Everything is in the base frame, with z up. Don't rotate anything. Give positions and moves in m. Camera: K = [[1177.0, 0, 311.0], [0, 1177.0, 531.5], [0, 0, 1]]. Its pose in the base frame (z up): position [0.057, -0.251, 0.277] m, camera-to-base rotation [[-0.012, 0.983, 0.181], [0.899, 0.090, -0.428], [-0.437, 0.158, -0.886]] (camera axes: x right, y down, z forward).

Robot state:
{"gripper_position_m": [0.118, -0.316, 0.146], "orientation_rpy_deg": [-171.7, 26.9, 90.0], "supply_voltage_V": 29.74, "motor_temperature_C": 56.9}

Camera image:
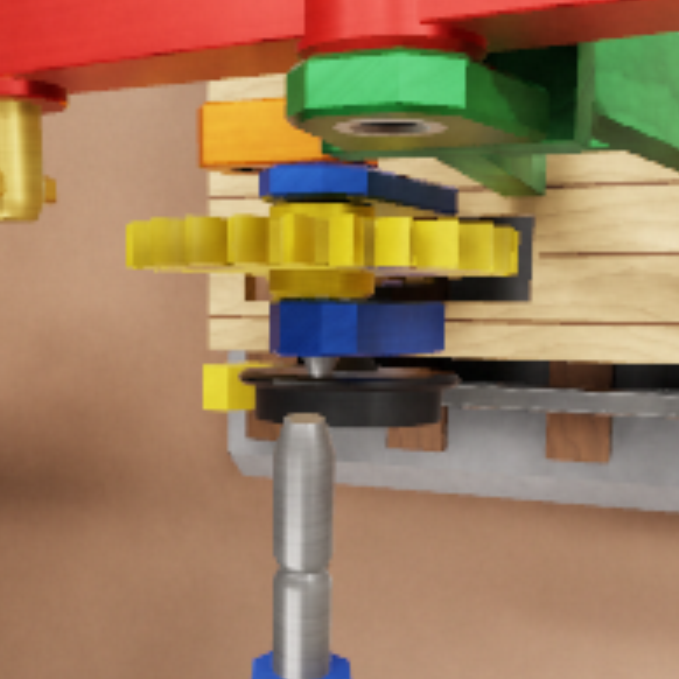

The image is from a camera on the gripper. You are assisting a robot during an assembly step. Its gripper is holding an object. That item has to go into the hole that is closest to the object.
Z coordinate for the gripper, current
0.146
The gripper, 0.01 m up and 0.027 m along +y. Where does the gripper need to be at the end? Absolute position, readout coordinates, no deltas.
[0.118, -0.289, 0.156]
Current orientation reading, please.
[-171.7, 26.9, 90.0]
